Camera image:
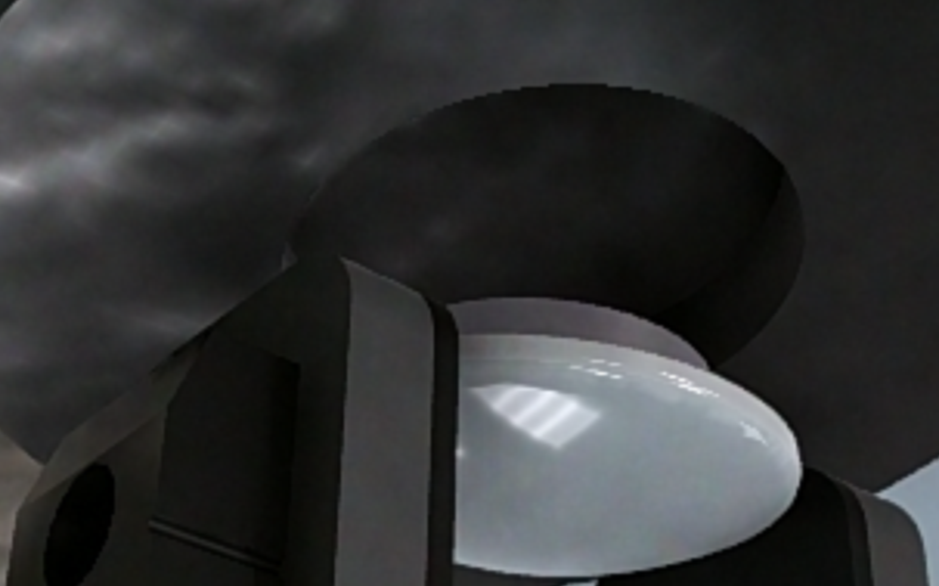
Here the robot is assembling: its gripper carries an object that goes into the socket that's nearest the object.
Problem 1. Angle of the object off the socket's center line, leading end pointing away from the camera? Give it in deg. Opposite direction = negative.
-11

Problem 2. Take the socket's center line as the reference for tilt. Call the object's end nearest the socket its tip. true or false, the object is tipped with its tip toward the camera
true

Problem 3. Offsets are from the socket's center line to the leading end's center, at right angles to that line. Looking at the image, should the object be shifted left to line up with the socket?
No

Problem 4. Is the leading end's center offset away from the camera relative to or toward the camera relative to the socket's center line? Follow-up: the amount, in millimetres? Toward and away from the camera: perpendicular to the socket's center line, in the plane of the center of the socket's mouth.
away, 3.5 mm

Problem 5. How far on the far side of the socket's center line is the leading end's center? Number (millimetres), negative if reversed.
3.5

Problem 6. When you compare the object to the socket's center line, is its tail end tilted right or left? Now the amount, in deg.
left, 11 degrees

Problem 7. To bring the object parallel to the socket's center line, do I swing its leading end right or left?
left
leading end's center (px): (543, 374)
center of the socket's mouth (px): (543, 272)
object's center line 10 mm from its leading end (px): (530, 536)
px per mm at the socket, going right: 17.3
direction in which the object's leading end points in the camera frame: [0.10, -0.90, 0.43]
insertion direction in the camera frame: [-0.08, -0.79, 0.61]
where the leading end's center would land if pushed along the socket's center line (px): (534, 311)
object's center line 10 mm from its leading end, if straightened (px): (563, 519)
